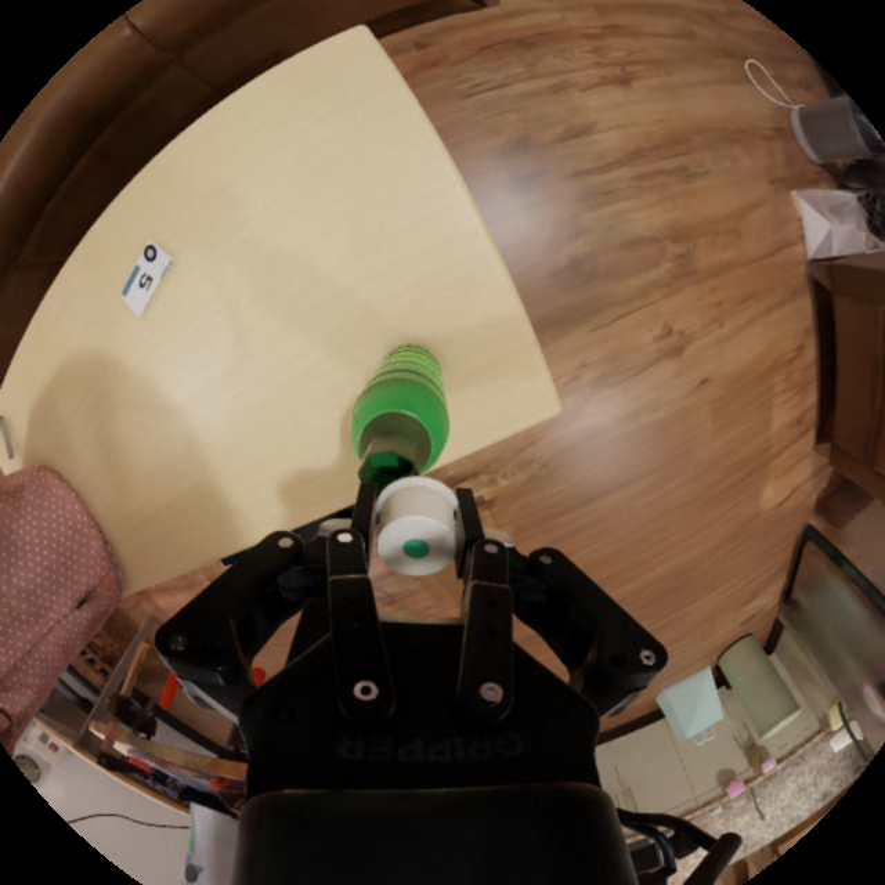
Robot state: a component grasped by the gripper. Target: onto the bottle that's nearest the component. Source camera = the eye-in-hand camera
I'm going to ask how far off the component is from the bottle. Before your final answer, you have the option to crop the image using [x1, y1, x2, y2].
[340, 370, 570, 600]
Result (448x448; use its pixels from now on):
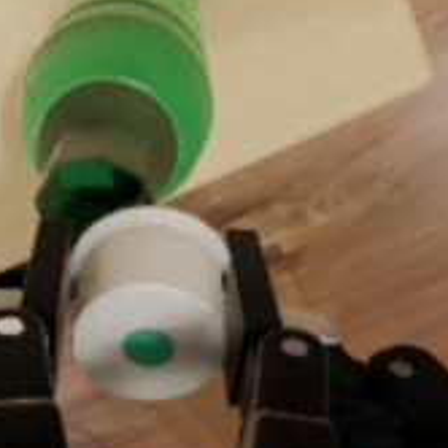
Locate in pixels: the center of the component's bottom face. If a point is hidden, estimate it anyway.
[151, 275]
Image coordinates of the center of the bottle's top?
[95, 209]
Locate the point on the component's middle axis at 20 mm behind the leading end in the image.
[148, 336]
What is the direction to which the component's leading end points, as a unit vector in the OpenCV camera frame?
[-0.03, -0.43, 0.90]
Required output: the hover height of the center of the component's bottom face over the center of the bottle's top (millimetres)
18.1 mm
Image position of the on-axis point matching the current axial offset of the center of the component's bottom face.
[86, 250]
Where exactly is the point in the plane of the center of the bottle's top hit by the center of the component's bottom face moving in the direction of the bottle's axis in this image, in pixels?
[153, 232]
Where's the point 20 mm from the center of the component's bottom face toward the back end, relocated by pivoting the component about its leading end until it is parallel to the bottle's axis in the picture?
[148, 333]
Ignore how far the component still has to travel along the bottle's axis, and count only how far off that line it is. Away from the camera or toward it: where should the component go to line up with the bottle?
Toward it
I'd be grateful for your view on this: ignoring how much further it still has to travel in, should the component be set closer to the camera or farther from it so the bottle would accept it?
closer
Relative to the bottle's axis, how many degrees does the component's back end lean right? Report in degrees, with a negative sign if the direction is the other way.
0
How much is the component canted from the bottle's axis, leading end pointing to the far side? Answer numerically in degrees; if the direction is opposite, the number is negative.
-2
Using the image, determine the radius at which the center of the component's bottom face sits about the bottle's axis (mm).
15.1 mm
